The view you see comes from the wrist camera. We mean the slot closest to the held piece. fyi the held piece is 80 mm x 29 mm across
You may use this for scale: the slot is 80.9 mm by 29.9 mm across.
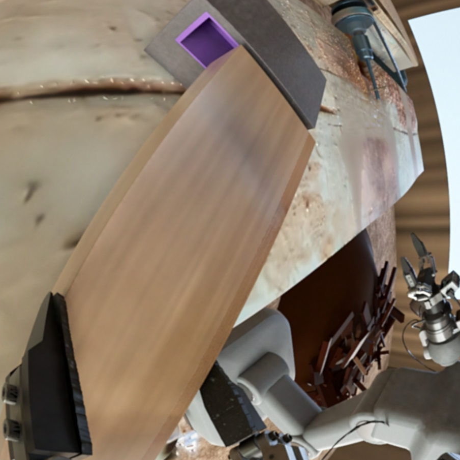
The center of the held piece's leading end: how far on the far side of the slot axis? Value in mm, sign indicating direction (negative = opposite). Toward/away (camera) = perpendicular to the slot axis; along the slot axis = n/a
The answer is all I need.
4.8

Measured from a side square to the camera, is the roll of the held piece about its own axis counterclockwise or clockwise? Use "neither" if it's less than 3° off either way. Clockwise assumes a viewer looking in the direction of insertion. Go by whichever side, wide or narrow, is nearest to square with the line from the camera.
Clockwise

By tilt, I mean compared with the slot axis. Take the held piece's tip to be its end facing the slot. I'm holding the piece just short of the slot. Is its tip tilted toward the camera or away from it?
Toward the camera.

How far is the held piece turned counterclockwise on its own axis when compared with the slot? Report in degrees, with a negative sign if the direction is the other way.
0

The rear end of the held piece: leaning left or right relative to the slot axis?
Left

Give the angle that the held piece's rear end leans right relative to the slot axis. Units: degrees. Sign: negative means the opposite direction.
-4

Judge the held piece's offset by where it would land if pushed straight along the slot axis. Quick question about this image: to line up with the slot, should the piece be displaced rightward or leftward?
It should be displaced leftward.
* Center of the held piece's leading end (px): (265,102)
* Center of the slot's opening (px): (238,76)
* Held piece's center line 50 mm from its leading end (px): (231,161)
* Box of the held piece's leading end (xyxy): [210, 43, 315, 147]
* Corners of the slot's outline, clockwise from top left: (179,42), (209,16), (293,113), (260,124)
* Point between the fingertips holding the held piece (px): (130,319)
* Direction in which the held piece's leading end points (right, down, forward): [0.45, -0.83, 0.31]
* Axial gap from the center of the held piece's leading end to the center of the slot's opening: 5.0 mm
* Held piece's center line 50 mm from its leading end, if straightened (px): (238,162)
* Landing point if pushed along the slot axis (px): (268,97)
